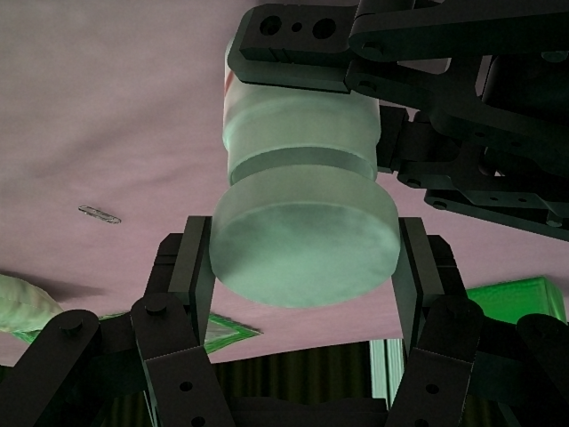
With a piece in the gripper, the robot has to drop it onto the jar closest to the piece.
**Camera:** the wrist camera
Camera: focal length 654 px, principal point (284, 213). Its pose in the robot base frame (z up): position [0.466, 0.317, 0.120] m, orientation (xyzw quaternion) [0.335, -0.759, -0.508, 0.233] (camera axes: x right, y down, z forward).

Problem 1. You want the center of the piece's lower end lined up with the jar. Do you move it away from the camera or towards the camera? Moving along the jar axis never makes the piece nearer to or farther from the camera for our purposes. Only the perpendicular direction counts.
away
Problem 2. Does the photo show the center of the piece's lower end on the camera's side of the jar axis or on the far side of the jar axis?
camera's side
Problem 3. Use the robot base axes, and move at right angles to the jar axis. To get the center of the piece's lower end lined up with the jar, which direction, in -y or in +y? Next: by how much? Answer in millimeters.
2 mm +y
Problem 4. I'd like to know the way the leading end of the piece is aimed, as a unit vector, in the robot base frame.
[-0.20, 0.16, -0.97]
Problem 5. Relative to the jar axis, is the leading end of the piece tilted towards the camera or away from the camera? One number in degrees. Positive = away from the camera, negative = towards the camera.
15
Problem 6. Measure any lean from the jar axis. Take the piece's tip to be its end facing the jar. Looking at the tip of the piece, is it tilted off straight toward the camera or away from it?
Away
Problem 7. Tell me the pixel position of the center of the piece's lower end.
(305, 223)
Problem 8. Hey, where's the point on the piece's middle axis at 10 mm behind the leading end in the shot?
(305, 251)
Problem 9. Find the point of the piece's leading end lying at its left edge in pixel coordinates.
(212, 225)
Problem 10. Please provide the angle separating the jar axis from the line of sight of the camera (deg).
65
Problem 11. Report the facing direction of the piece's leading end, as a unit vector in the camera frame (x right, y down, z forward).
[0.00, -0.80, 0.60]
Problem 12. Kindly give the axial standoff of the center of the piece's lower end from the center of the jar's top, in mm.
15
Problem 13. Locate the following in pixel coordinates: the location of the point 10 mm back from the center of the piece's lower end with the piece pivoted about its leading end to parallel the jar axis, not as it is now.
(305, 255)
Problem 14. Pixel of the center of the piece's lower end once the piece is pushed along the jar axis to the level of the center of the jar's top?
(303, 177)
